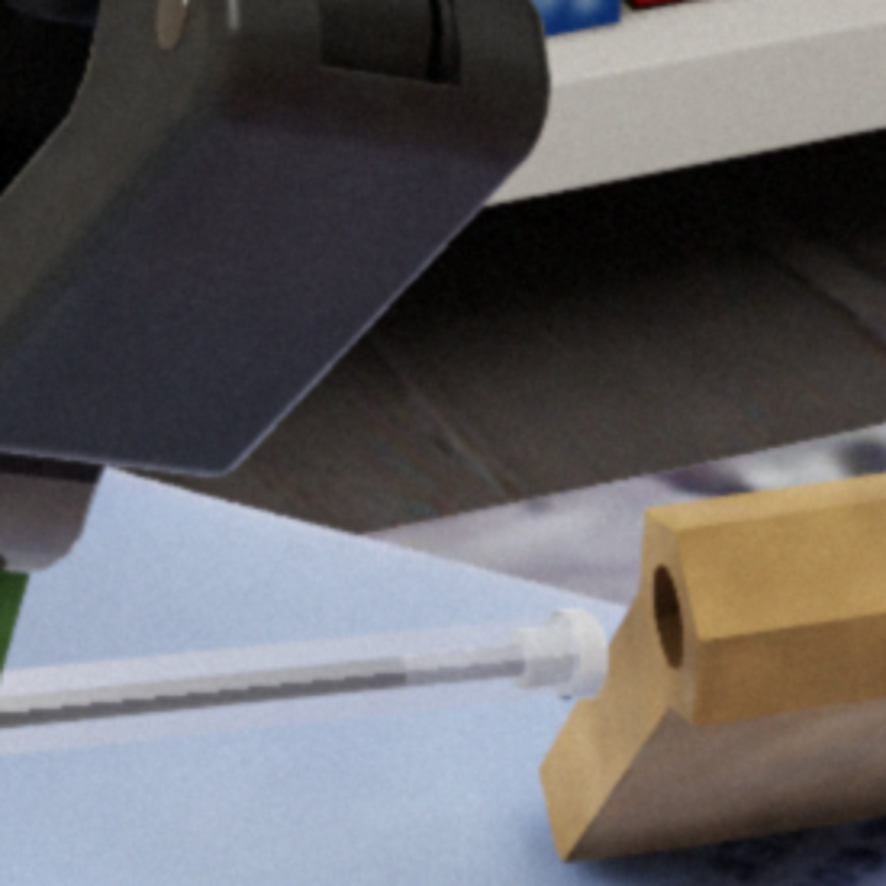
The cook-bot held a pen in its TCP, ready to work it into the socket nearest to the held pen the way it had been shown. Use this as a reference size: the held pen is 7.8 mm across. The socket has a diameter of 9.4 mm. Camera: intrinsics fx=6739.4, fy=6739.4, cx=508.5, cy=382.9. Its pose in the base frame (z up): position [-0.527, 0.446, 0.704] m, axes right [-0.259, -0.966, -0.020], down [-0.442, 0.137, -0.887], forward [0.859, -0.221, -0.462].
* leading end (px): [593, 652]
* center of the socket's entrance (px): [668, 617]
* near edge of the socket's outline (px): [681, 614]
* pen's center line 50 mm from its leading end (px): [44, 708]
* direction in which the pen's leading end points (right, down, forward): [0.92, -0.08, 0.38]
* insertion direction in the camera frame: [0.97, -0.14, 0.22]

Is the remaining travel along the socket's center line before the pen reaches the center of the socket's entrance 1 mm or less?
no
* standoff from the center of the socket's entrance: 8.4 mm
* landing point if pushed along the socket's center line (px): [686, 638]

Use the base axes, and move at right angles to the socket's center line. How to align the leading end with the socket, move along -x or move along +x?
+x

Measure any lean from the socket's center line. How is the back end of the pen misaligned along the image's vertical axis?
Tilted up

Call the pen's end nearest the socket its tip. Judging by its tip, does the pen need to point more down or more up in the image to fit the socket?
up

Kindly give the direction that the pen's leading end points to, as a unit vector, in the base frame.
[0.13, -0.98, -0.13]

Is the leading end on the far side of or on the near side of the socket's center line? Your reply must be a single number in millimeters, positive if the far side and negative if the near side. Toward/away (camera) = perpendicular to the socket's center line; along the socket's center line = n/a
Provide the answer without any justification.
-5.5

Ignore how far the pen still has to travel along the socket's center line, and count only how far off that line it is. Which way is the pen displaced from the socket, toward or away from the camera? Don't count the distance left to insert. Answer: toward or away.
toward

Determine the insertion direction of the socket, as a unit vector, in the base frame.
[0.00, -1.00, 0.00]

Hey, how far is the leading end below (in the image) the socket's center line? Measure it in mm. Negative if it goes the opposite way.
2.1

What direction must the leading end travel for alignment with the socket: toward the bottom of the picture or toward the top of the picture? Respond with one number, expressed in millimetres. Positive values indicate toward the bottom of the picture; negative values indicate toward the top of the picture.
-2.1

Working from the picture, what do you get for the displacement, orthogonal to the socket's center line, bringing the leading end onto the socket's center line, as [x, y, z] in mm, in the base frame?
[5.8, 0.0, -1.0]

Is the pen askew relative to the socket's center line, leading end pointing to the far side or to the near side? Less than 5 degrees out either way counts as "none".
far side

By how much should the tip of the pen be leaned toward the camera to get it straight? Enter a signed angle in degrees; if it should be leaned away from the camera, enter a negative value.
10°
